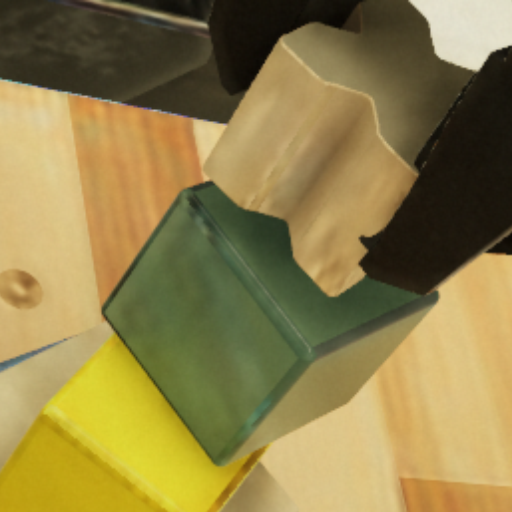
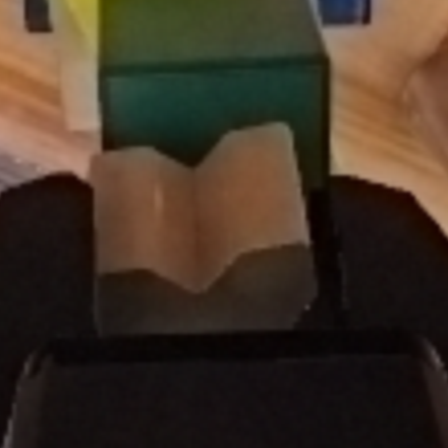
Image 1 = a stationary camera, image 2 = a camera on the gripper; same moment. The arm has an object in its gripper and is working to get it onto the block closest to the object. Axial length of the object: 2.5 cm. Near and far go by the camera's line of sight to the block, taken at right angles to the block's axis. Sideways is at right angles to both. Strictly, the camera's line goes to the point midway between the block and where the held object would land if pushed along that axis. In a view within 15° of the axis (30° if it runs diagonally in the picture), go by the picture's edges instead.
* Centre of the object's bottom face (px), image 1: (320, 200)
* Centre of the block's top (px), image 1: (317, 242)
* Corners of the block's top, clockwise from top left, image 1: (178, 186), (323, 136), (447, 295), (311, 359)
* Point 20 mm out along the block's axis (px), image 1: (388, 152)
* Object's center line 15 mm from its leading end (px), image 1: (370, 127)
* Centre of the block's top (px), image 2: (217, 166)
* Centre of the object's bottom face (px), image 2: (204, 221)
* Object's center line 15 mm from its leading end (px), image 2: (209, 296)
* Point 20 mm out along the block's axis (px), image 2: (231, 255)
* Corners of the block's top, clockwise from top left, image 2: (95, 71), (334, 58), (332, 255), (108, 267)
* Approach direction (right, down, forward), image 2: [-0.02, -0.38, 0.93]
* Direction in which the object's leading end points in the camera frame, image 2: [0.01, -0.40, 0.92]
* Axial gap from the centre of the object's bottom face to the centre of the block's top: 8.1 mm
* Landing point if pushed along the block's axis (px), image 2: (200, 187)
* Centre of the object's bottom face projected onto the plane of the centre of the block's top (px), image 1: (292, 235)
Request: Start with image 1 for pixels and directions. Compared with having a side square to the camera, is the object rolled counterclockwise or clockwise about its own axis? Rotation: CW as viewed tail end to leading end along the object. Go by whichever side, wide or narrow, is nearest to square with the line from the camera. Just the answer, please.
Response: Clockwise
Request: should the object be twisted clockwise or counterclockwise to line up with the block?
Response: clockwise
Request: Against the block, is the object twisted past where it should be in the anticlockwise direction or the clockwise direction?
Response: anticlockwise
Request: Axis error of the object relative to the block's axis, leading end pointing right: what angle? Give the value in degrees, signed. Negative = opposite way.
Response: 2
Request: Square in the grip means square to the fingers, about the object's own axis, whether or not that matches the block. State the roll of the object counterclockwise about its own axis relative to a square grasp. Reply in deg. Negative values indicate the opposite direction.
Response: 9
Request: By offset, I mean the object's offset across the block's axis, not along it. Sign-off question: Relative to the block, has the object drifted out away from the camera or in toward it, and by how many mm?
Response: In toward the camera, 2.0 mm
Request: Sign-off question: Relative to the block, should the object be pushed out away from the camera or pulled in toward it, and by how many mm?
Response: Out away from the camera, 2.0 mm
